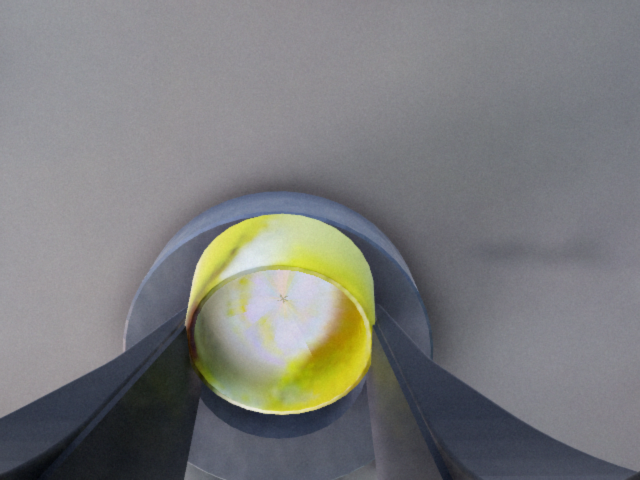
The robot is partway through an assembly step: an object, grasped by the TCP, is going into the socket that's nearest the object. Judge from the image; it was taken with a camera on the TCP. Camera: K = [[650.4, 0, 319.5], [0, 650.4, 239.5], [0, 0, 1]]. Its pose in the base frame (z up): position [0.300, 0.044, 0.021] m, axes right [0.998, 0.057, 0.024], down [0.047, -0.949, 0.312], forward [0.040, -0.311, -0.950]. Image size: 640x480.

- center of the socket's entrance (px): [278, 361]
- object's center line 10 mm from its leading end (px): [282, 319]
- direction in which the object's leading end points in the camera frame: [-0.01, -0.49, 0.87]
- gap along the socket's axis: 5.2 mm
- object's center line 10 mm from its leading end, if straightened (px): [282, 311]
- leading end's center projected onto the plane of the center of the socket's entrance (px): [284, 282]
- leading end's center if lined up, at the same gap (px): [278, 373]

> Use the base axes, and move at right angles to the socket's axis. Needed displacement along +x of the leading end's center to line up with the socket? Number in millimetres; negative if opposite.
-0.5

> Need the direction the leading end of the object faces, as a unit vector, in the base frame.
[0.00, 0.19, -0.98]

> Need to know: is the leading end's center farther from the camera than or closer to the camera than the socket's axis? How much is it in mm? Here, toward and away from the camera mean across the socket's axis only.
19.8 mm closer

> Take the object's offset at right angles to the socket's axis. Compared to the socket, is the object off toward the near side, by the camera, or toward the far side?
Toward the near side, 19.8 mm.

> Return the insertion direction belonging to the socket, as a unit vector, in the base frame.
[0.00, 0.00, -1.00]

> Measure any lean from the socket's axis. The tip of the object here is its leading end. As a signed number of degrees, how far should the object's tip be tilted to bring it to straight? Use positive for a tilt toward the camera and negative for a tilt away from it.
-10.9°

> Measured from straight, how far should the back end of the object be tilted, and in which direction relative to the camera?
10.9°, toward the camera
